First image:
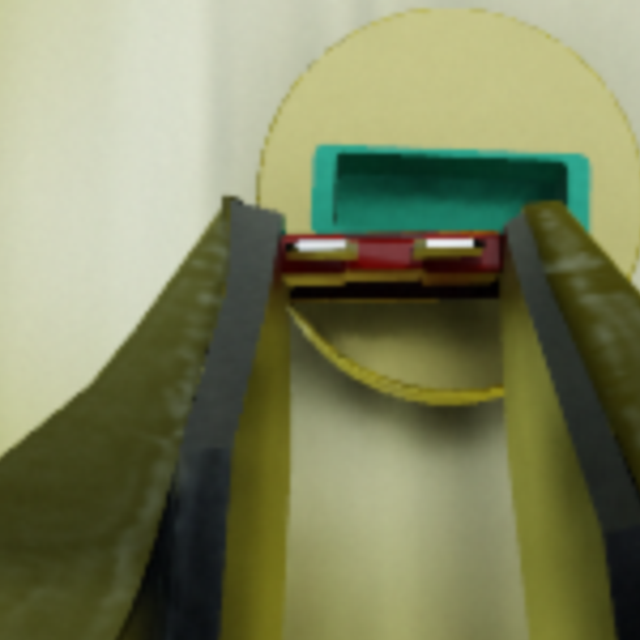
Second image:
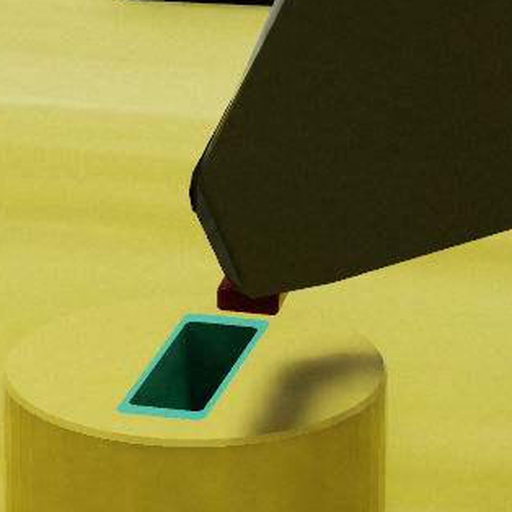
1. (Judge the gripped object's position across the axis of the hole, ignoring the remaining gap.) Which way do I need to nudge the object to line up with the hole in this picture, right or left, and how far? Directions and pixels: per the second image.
Left, 6.4 mm
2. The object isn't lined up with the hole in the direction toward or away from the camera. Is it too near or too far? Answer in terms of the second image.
Too near
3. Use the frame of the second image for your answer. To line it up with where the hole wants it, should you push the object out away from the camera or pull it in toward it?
Push out
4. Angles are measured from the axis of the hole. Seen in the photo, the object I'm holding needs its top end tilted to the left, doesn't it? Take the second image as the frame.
Yes
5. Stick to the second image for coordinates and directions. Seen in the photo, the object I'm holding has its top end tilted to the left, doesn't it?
No
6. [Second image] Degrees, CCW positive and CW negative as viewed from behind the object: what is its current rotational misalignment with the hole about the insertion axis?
3°
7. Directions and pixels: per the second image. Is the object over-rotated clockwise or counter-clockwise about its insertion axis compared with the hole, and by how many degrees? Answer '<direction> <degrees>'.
counter-clockwise 3
